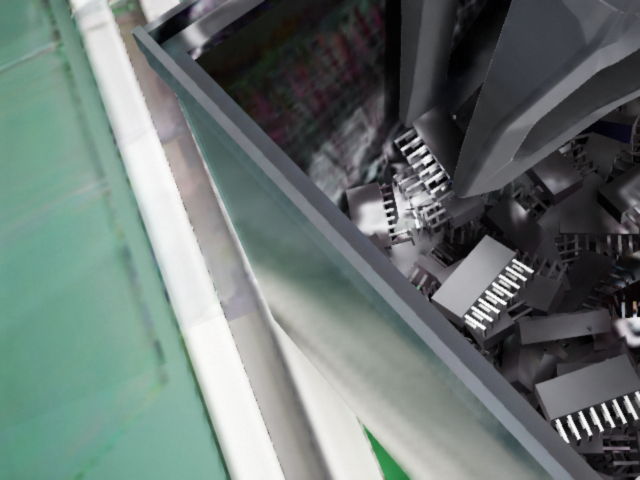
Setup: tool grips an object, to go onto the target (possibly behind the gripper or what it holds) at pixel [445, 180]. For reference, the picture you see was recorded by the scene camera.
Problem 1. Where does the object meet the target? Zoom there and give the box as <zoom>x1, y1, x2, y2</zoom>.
<zoom>330, 100, 510, 280</zoom>
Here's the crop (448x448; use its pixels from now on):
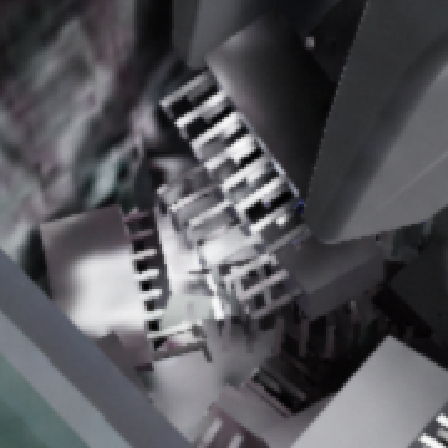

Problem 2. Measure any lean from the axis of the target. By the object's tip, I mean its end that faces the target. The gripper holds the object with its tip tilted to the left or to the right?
The tip is tilted to the right.

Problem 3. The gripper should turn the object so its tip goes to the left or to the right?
So the tip goes to the left.

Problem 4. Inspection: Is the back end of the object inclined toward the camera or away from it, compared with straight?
The back end is inclined 18° toward the camera.

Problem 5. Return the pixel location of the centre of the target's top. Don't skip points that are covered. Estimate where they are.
(288, 199)

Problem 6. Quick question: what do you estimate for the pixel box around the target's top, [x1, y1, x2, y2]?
[195, 108, 384, 295]

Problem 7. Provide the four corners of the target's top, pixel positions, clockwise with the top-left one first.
(195, 149), (269, 108), (384, 251), (307, 295)

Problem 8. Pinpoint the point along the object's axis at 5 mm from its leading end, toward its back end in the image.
(275, 132)

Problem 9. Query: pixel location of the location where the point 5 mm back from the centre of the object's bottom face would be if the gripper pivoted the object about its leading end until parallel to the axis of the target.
(277, 116)

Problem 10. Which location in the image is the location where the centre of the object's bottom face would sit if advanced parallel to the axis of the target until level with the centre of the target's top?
(285, 199)

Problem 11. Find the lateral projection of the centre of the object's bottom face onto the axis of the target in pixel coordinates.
(282, 147)
